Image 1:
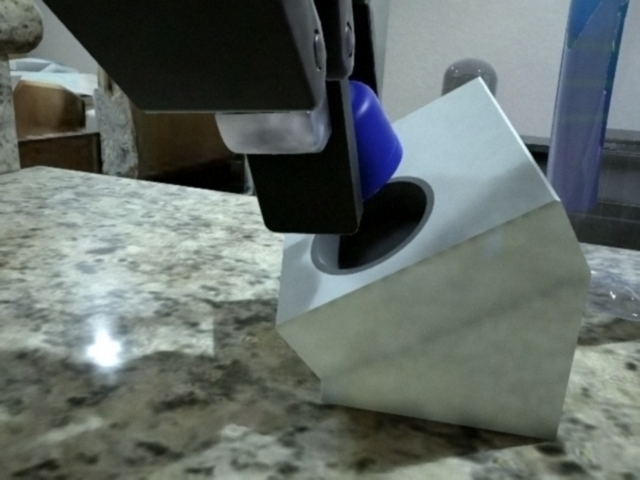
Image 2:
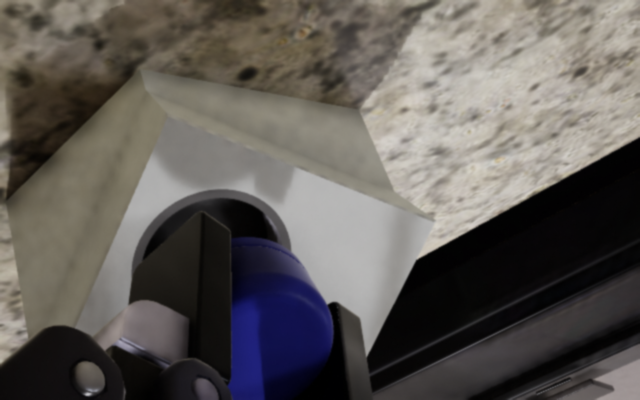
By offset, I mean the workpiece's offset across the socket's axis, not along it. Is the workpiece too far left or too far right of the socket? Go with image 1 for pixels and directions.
right
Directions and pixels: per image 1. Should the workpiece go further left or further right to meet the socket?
left
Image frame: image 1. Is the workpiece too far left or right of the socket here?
right
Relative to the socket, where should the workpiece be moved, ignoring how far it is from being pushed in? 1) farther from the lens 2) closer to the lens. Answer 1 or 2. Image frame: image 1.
2
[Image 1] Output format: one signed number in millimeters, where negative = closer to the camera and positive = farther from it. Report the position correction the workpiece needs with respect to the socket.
-1
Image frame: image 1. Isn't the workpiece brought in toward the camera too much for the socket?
No
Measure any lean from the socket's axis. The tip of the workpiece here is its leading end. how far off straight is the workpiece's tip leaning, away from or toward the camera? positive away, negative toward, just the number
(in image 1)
+3°
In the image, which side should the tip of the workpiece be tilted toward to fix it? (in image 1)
Right
